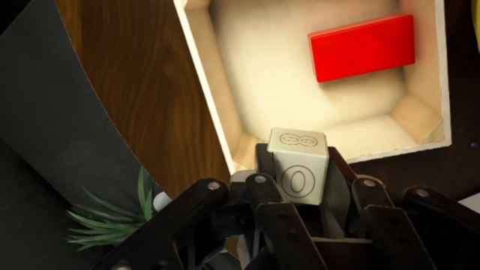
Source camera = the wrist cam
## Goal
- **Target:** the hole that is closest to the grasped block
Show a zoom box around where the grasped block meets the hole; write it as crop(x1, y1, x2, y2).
crop(200, 110, 340, 250)
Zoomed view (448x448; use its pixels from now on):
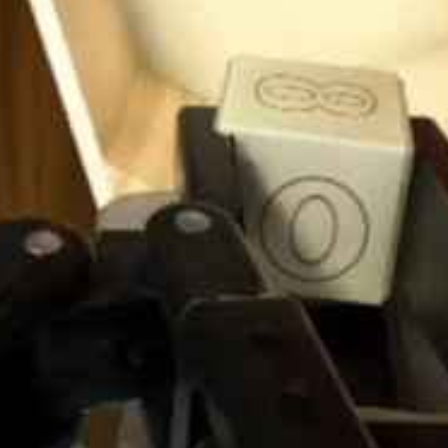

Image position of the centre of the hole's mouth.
[296, 359]

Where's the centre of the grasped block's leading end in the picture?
[295, 247]

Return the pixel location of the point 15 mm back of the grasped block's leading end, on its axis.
[306, 173]

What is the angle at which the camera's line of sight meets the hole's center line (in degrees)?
53

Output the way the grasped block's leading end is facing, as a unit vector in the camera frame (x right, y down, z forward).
[-0.05, 0.90, 0.43]

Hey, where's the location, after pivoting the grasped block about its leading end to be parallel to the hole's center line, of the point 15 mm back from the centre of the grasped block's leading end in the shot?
[282, 171]

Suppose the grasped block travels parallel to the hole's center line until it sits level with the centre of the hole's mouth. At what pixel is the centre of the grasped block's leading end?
[314, 358]

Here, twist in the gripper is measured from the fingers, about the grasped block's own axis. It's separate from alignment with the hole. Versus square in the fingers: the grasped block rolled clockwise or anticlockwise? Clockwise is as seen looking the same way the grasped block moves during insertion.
Clockwise

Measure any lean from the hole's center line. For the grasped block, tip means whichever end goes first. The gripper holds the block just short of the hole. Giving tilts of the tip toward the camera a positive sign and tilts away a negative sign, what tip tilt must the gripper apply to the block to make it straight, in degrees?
+4°

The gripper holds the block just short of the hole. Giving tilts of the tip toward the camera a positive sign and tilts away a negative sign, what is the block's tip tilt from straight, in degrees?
-4°

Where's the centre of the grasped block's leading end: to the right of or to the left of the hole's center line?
Right

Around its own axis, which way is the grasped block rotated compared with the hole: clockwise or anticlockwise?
Clockwise

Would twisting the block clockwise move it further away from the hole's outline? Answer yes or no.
Yes

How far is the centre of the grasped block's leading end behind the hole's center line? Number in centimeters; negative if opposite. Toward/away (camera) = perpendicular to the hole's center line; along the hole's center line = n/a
-0.05

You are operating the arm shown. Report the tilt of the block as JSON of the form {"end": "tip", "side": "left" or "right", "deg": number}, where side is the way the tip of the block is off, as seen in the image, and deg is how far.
{"end": "tip", "side": "left", "deg": 15}

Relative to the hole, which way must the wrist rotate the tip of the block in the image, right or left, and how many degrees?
Right, 15 degrees

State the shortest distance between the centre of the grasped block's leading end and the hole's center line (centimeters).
0.32
